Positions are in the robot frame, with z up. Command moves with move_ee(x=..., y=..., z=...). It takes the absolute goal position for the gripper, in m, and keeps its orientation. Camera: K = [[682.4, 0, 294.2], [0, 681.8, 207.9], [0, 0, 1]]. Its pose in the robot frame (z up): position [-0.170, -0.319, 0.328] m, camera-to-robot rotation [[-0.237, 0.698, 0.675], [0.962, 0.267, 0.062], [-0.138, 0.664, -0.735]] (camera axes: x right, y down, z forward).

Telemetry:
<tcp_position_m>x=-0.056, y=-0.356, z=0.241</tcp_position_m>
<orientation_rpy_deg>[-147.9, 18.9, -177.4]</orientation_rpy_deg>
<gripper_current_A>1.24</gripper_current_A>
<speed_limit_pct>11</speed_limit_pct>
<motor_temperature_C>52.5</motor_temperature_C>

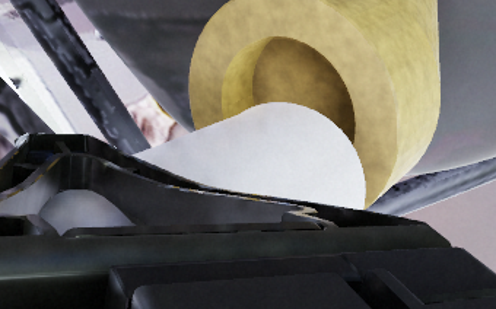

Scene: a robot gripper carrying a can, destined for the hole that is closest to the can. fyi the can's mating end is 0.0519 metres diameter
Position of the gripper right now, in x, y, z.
x=-0.056, y=-0.356, z=0.241
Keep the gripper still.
move_ee(x=-0.056, y=-0.356, z=0.241)
